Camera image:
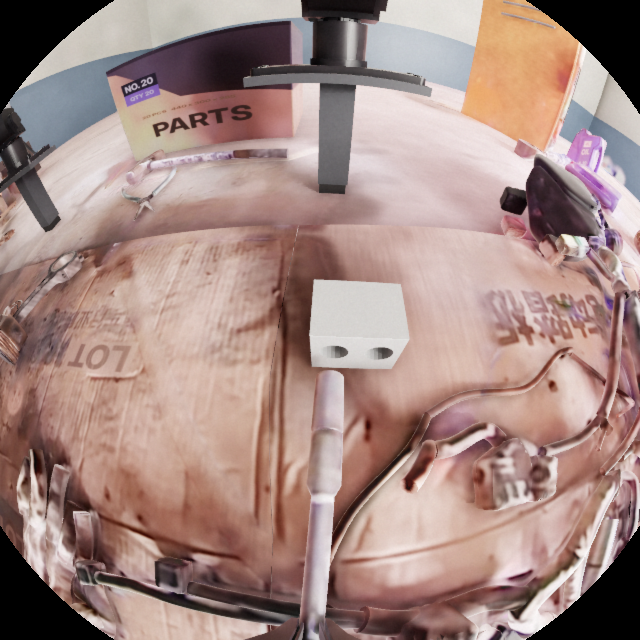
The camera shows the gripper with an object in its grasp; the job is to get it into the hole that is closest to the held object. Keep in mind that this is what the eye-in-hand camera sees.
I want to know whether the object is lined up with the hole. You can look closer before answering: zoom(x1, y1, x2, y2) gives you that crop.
zoom(240, 320, 400, 480)
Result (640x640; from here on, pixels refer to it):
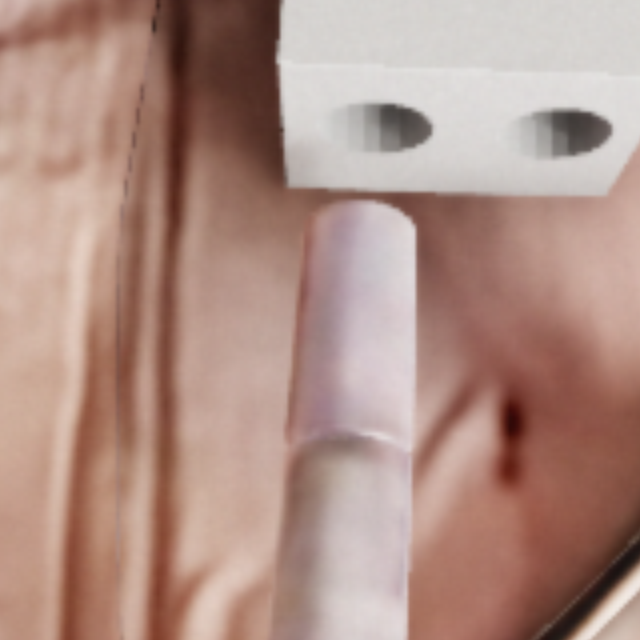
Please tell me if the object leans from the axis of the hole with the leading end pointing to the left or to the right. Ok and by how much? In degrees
1° right
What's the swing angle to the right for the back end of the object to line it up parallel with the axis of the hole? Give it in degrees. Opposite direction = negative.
1
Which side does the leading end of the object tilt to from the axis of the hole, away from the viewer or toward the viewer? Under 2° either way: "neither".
Away
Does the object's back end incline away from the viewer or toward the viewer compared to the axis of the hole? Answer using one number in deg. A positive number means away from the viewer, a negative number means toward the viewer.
-11
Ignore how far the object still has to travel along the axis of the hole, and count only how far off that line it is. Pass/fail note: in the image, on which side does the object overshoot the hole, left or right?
Left
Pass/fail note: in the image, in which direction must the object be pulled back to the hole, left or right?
Right
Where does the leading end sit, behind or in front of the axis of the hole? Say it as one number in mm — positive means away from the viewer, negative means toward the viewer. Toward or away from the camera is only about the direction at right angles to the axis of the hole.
5
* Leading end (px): (359, 229)
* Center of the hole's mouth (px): (374, 129)
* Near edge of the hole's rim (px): (375, 101)
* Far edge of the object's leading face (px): (358, 257)
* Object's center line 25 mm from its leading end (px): (352, 368)
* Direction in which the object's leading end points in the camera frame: [0.06, -0.71, 0.70]
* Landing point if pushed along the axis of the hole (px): (362, 140)
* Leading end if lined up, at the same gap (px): (372, 219)
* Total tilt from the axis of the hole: 11°
